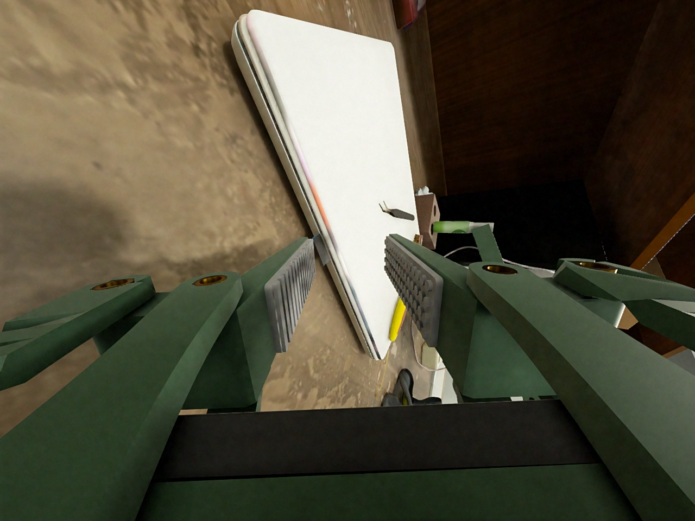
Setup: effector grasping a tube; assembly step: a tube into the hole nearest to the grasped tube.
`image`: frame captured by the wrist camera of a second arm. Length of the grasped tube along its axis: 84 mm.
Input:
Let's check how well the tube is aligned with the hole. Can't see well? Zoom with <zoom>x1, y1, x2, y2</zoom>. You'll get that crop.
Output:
<zoom>420, 170, 520, 270</zoom>
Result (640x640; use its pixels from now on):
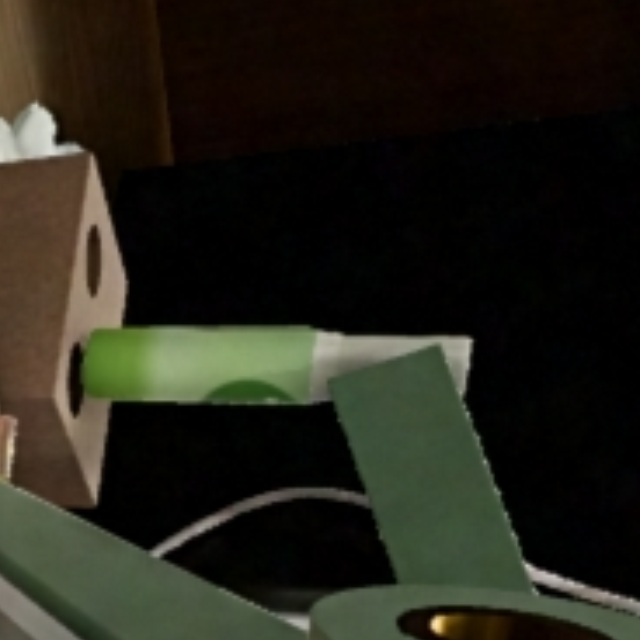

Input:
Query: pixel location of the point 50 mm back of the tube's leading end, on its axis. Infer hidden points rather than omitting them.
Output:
(301, 367)

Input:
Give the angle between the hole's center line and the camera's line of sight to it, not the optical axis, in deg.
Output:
78.2°

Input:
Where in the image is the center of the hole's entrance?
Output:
(76, 380)

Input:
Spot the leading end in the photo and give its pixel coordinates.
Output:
(89, 363)

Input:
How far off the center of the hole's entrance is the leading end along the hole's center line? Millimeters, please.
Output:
3.4 mm

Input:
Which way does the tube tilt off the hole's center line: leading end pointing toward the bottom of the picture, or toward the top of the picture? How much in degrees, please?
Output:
Up, 3.8°

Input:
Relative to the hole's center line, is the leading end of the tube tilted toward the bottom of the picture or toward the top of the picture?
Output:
Up

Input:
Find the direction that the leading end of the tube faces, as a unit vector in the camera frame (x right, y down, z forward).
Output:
[-0.82, -0.11, 0.55]

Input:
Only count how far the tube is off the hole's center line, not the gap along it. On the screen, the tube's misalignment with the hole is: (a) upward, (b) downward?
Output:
(a) upward

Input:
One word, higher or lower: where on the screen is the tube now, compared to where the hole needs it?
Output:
higher

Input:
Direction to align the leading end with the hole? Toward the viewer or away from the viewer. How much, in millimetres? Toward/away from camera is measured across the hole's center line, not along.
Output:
Can't tell exactly from this view: probably between 12.0 mm toward and 6.0 mm away. A closer look or another angle would help.

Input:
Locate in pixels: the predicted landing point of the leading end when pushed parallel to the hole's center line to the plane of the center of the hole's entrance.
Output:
(76, 364)

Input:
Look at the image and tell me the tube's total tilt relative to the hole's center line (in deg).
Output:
3.8°
